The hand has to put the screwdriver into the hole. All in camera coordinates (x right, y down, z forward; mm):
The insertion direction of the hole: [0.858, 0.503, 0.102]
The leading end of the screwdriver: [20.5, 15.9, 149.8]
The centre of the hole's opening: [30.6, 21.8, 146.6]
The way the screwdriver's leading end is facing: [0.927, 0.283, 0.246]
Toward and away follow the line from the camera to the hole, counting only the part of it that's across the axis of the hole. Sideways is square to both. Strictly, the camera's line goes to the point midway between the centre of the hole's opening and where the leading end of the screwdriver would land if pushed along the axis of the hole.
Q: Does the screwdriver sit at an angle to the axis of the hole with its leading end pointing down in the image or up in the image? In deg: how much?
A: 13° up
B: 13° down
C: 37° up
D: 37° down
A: A
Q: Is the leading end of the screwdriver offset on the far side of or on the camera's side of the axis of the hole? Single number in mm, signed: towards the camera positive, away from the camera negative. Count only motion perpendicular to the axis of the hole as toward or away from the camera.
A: -4.3
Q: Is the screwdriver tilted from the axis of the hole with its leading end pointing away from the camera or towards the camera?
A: Away
